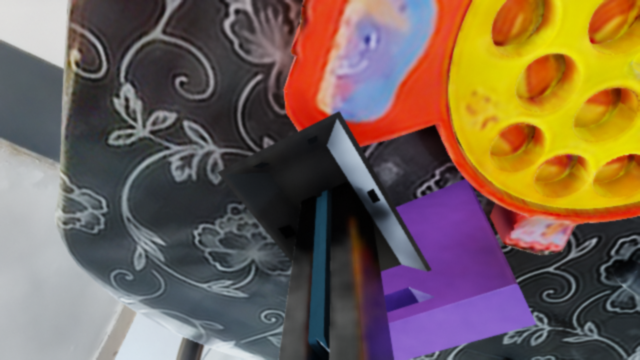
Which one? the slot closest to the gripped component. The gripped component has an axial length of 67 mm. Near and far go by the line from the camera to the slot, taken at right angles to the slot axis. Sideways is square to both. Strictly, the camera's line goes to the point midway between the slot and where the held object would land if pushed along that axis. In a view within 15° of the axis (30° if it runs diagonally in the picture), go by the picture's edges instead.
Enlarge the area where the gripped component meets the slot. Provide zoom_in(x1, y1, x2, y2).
zoom_in(200, 0, 560, 360)
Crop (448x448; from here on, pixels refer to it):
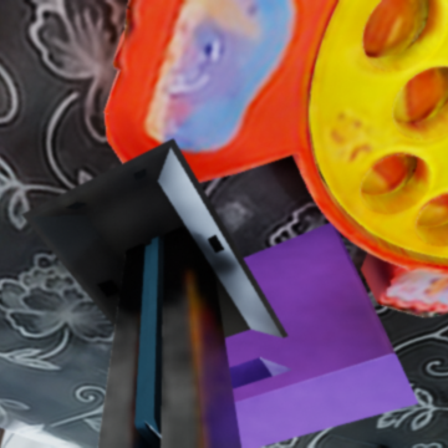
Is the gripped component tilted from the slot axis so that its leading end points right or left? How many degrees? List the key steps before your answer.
Leading end at (219, 348)
50 mm back along its center line: (132, 223)
If it were straight, that would be at (129, 226)
The difference has a component of 4.6 px right
At about 4.05 px/mm, that's 4.6 / 4.05 = 1.1 mm
Its back end leans asin(1.1 / 50) = 1° that way, so its leading end points left
=> left, 1°
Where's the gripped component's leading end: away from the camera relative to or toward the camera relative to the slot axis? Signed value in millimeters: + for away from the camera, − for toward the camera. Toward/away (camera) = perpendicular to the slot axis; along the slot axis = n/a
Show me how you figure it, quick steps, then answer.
Leading end at (219, 348), slot at (231, 377)
Gap along the axis ≈ 25.6 mm
Pushed straight in, it lands at (254, 396)
Its miss has a component of 28.6 px toward the camera
Scale that way ≈ 2.45 px/mm
Offset = 28.6 / 2.45 = 11.7 mm
=> -11.7
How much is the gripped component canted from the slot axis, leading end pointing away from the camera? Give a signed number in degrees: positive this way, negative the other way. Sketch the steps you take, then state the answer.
Leading end at (219, 348)
50 mm back along its center line: (132, 223)
If it were straight, that would be at (129, 226)
The difference has a component of 1.3 px away from the camera
At about 1.87 px/mm, that's 1.3 / 1.87 = 0.7 mm
Its back end leans asin(0.7 / 50) = 1° that way, so its leading end points toward the camera
=> -1
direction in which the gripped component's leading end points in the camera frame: [0.50, 0.73, 0.46]
